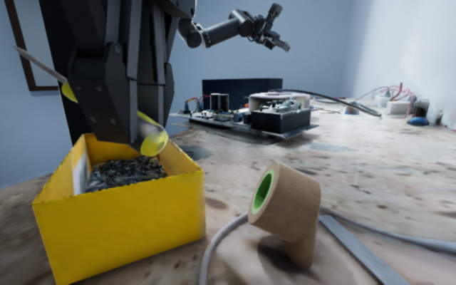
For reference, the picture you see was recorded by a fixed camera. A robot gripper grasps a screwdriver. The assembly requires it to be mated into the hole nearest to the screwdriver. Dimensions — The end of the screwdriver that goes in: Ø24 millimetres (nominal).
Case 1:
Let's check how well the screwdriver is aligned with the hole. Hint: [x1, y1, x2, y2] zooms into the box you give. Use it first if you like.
[130, 55, 360, 285]
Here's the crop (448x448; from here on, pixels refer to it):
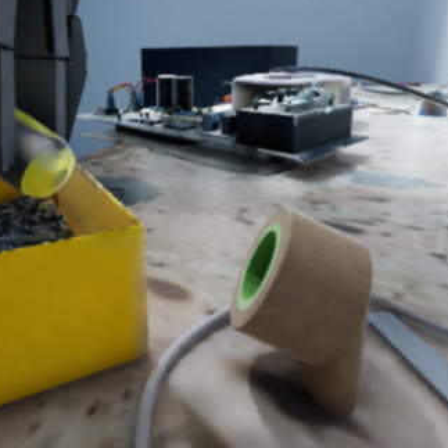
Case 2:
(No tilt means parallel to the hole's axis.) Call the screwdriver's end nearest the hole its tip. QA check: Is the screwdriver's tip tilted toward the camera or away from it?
The tip is tilted 9° toward the camera.
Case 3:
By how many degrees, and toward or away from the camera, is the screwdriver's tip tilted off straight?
9 degrees, toward the camera.
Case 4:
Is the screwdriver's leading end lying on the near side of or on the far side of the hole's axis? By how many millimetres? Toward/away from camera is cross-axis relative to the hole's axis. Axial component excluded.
3 mm to the far side
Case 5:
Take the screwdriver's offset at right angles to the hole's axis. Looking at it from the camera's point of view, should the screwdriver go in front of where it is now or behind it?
front
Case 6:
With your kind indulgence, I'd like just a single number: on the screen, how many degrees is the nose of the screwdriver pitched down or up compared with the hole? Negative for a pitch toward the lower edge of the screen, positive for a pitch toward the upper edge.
-9°
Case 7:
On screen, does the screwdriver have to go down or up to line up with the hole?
Up
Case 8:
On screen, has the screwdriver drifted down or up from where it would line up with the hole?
Down
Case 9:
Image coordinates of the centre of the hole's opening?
(258, 265)
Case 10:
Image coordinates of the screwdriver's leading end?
(60, 177)
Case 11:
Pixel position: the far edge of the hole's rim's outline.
(250, 261)
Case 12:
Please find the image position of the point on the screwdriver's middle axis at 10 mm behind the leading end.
(38, 162)
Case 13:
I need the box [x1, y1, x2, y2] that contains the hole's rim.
[241, 230, 276, 301]
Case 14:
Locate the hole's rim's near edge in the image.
(268, 269)
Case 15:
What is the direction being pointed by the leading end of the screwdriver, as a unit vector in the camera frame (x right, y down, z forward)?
[0.83, 0.53, -0.16]
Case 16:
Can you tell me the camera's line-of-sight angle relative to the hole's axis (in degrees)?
75
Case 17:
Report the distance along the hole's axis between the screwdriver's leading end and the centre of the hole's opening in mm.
76 mm
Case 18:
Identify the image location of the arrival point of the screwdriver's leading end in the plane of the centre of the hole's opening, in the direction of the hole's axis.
(254, 269)
